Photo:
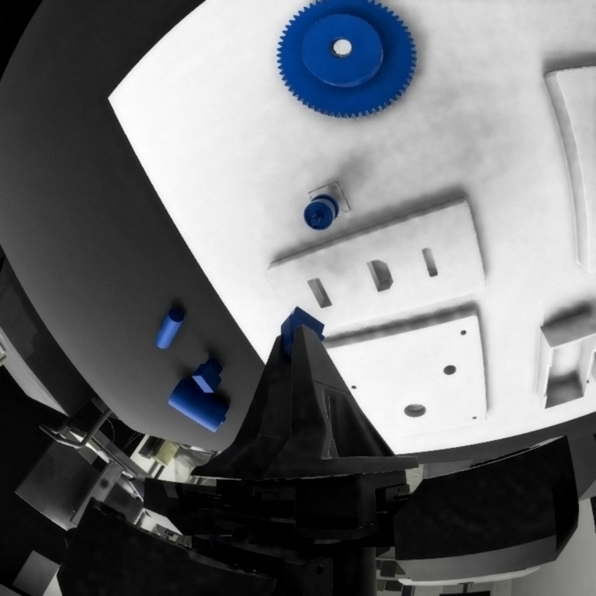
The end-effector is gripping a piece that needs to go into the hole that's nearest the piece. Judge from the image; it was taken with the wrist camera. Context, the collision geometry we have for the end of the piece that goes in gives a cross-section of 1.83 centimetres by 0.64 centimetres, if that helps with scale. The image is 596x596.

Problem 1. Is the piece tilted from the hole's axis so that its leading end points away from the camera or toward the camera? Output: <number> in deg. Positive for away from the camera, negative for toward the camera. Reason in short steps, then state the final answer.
If it were straight, the piece would be seen about 40° from end-on
It's seen about 40° from end-on
Its tail end leans 40 - 40 = 0°
Final answer: 0
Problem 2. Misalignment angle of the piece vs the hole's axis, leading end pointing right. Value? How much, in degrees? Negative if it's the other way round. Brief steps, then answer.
Leading end at (307, 319)
10 mm back along its center line: (303, 330)
If it were straight, that would be at (302, 330)
The difference has a component of 0.5 px right
At about 1.96 px/mm, that's 0.5 / 1.96 = 0.3 mm
Its tail end leans asin(0.3 / 10) = 2° that way, so its leading end points left
Final answer: -2
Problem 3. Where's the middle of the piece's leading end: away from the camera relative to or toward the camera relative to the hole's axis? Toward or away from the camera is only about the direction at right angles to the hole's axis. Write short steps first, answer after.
Leading end at (307, 319), hole at (319, 293)
Gap along the axis ≈ 19.1 mm
Pushed straight in, it lands at (316, 299)
Its miss has a component of 7.4 px away from the camera
Scale that way ≈ 1.41 px/mm
Offset = 7.4 / 1.41 = 5.2 mm
Final answer: Away
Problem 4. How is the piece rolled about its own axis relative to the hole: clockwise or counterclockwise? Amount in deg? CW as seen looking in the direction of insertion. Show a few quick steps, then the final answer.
Across its leading end, its midline runs from (293, 309) to (321, 328)
Matched to the hole, that would run from (300, 305) to (315, 331)
So it's rolled about 30° counterclockwise
Final answer: Counterclockwise, 30 deg
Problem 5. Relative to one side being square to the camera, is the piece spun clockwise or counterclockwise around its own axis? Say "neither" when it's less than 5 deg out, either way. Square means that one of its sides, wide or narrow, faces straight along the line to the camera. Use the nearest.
Clockwise
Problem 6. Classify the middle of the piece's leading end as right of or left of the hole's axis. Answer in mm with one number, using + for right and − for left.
-0.3
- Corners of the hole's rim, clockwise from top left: (306, 281), (318, 277), (332, 305), (320, 308)
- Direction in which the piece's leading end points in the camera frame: [0.26, -0.54, 0.80]
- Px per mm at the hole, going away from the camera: 1.4
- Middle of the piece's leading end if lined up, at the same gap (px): (311, 312)
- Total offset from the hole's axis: 5.3 mm
